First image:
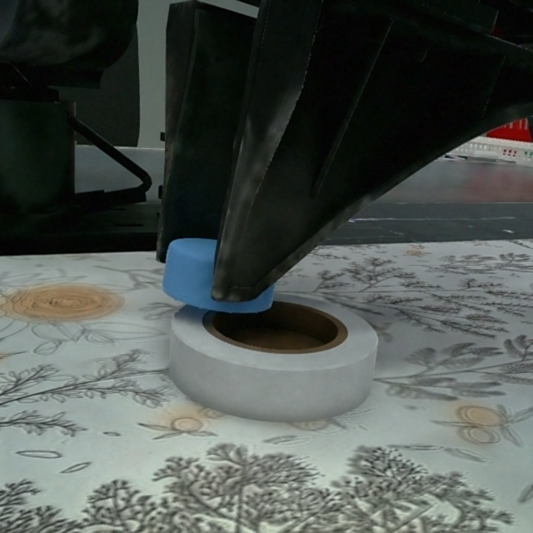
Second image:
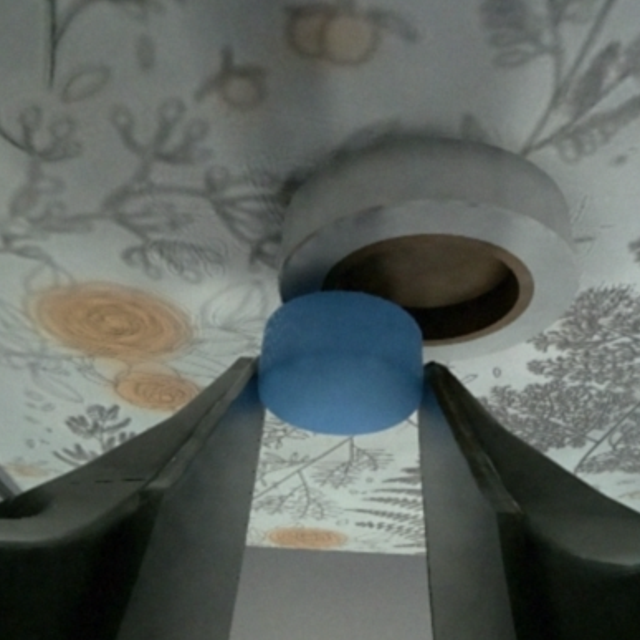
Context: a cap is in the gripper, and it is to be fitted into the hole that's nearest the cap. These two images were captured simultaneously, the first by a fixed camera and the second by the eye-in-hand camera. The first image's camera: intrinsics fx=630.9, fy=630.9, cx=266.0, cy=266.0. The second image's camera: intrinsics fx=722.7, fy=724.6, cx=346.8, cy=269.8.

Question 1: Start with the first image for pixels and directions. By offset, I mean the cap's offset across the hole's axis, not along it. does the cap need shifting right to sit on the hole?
yes
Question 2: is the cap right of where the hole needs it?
no
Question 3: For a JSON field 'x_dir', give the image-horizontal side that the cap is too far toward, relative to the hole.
left
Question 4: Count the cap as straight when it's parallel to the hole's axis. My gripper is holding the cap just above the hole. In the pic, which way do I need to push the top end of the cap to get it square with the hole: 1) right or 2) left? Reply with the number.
2
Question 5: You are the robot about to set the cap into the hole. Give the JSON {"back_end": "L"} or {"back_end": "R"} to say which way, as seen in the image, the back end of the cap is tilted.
{"back_end": "R"}
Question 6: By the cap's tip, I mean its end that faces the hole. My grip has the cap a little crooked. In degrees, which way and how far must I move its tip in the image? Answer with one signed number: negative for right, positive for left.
-5°
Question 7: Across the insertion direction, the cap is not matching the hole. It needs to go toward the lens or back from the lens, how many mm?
Toward the lens, 9 mm.
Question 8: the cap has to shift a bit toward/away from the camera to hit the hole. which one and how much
toward, 9 mm
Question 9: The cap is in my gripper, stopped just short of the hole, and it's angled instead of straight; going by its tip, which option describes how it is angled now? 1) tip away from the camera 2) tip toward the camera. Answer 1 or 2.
2
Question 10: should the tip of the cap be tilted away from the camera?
yes
